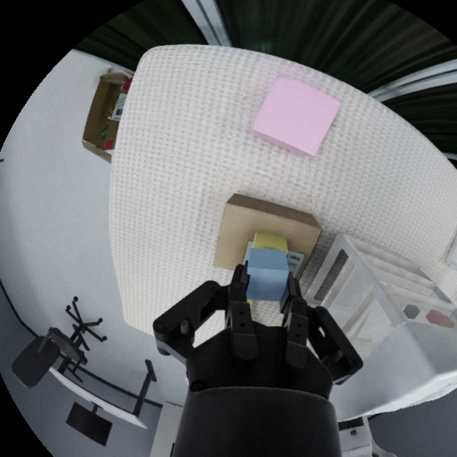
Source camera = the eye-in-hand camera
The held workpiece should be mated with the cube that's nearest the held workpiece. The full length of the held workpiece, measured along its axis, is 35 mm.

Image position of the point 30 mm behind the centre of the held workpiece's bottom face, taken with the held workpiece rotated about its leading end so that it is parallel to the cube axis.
(266, 281)

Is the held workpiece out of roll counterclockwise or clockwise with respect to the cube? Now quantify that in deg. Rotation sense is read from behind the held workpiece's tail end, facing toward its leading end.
Counterclockwise, 11°

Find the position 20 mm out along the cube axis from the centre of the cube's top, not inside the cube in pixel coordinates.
(266, 272)

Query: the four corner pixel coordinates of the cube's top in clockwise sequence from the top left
(254, 242), (288, 251), (277, 278), (246, 271)

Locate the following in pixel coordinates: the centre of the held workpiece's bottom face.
(266, 263)

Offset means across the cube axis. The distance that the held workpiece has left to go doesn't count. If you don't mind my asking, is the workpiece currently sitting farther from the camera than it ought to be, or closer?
closer

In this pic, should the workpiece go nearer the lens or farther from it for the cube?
Farther

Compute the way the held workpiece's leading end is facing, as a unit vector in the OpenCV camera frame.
[0.00, -0.52, 0.85]

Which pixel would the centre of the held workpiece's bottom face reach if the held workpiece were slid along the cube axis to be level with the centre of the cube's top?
(266, 259)

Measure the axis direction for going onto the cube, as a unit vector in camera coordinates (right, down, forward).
[0.00, -0.50, 0.86]

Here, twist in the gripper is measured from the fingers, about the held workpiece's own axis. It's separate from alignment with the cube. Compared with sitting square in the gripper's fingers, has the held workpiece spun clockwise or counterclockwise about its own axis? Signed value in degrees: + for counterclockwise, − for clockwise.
11

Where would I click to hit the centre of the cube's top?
(266, 261)

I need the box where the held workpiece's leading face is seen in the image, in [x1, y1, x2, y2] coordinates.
[248, 247, 285, 278]

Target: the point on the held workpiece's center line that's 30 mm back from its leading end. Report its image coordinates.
(266, 282)

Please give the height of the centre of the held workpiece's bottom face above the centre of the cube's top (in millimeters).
8.5 mm

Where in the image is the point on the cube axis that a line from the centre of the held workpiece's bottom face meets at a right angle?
(266, 265)
